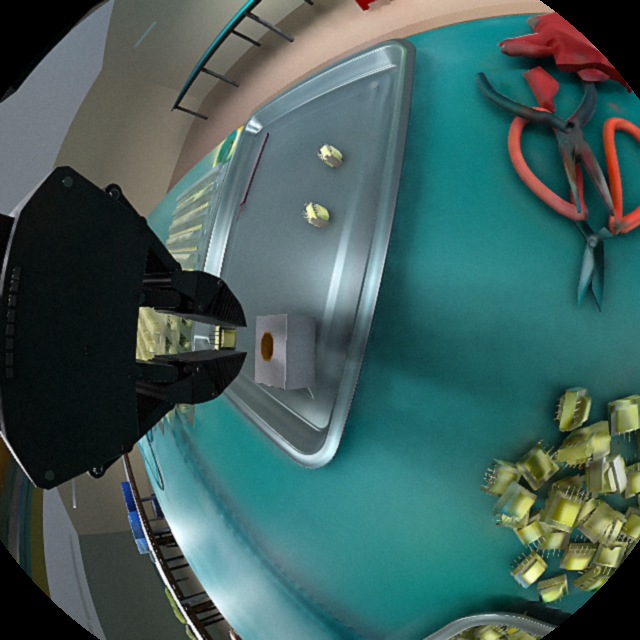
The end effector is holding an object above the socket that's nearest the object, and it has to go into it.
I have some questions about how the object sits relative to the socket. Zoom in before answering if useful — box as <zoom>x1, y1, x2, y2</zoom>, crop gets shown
<zoom>190, 280, 300, 390</zoom>
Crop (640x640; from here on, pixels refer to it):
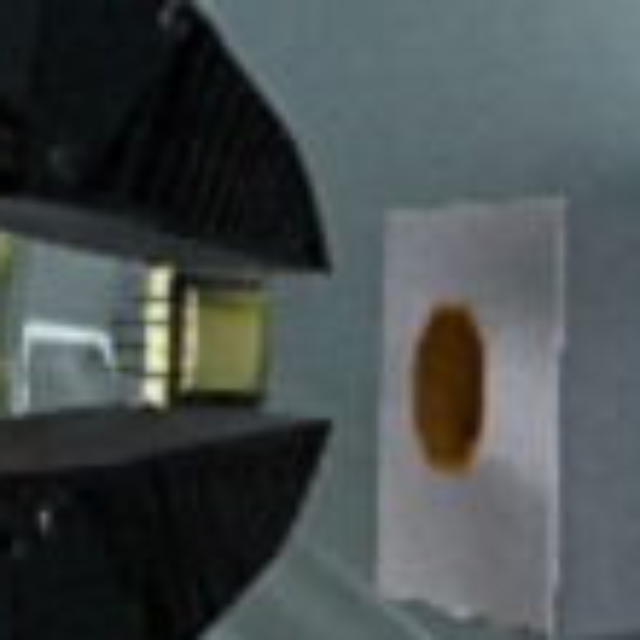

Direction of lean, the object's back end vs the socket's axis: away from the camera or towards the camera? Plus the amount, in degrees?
1 degree towards

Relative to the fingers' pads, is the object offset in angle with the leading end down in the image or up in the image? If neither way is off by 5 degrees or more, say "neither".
neither

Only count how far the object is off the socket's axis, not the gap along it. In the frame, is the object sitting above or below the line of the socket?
Above

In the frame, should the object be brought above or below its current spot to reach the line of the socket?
Below

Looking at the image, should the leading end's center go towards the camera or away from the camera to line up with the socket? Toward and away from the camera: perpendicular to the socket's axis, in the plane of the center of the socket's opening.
Towards

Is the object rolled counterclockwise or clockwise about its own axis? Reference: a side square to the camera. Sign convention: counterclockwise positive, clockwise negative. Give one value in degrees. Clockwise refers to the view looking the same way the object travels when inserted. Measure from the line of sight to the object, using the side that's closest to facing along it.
0
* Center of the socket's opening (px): (448, 386)
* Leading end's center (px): (257, 341)
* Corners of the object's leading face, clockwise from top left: (248, 273), (273, 273), (267, 412), (242, 409)
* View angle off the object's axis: 62 degrees
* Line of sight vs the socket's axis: 56 degrees
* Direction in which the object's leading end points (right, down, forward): [0.68, 0.08, 0.72]
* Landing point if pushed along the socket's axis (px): (388, 347)
